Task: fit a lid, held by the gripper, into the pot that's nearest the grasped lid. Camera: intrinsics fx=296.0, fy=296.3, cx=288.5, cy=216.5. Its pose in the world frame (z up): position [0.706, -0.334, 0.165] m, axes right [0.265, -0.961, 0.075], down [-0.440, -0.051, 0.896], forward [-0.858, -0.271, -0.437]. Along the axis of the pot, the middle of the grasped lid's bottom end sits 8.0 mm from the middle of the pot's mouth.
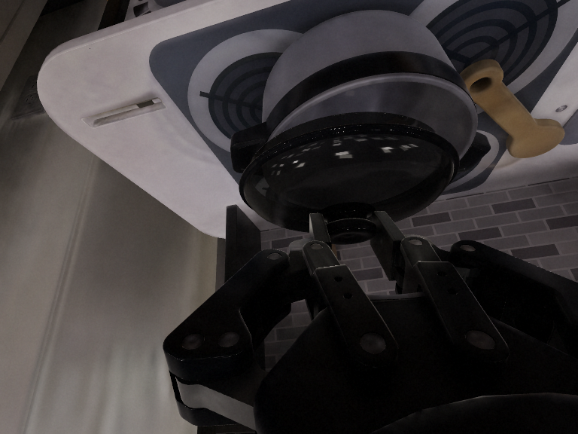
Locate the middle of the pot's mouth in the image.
(363, 164)
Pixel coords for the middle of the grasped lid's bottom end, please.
(341, 174)
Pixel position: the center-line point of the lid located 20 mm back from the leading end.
(345, 205)
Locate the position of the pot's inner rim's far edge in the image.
(369, 205)
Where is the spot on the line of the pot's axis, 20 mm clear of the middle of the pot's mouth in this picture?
(370, 192)
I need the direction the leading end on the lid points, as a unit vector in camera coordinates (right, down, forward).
[-0.04, -0.93, 0.35]
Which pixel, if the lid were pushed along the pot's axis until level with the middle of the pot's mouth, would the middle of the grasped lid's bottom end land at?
(339, 163)
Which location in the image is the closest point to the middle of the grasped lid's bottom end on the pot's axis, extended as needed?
(366, 174)
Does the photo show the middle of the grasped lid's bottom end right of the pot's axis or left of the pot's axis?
Left
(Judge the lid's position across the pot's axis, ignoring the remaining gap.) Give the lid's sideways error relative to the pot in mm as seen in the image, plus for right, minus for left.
-14.0 mm
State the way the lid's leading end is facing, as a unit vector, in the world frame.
[0.10, -0.01, -1.00]
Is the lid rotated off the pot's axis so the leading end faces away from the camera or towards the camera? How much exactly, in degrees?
4° towards
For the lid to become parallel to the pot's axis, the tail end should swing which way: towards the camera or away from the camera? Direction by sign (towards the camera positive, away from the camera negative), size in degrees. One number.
4
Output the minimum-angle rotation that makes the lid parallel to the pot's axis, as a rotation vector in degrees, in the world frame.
[1, 6, 0]
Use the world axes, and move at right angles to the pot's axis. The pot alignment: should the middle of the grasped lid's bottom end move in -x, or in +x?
+x
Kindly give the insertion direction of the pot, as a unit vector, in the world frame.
[0.00, 0.00, -1.00]
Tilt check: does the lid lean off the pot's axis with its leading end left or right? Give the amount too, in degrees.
4° right
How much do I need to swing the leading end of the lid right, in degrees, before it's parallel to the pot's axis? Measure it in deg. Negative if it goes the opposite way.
-4
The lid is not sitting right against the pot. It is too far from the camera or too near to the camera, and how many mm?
Too near to the camera, by 6.3 mm.
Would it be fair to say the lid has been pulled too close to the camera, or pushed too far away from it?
pulled
